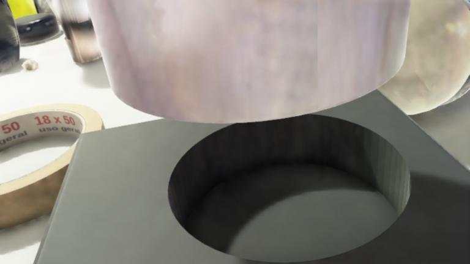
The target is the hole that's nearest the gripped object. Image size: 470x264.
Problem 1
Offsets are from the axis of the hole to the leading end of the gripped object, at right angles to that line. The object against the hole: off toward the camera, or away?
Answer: toward the camera
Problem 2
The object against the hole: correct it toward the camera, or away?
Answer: away
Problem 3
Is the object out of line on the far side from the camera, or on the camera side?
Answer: On the camera side, 4.4 mm.
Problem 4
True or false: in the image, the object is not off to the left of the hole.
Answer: False
